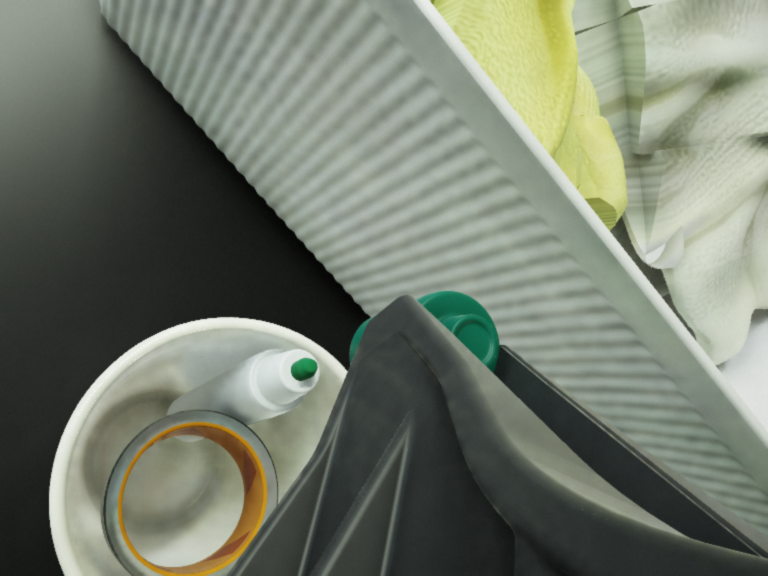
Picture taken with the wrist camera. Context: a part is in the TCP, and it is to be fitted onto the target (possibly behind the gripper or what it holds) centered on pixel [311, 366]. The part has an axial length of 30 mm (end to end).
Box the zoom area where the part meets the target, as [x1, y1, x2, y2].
[280, 260, 450, 430]
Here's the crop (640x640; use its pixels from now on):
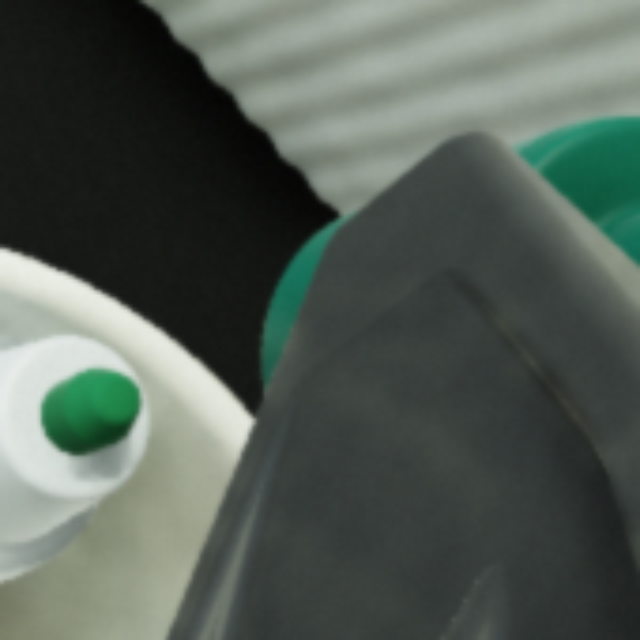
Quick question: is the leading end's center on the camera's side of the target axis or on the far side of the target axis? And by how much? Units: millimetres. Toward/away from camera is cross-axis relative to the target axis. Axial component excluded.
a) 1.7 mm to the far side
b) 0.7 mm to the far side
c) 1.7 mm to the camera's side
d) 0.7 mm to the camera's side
a
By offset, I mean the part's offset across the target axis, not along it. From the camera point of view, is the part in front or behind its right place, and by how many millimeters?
Behind, 1.7 mm
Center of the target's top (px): x=119, y=400
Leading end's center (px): x=403, y=364
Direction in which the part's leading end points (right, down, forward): [-0.46, 0.18, 0.87]
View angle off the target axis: 22°
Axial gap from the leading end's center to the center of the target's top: 35.1 mm
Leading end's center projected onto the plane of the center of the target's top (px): x=145, y=407
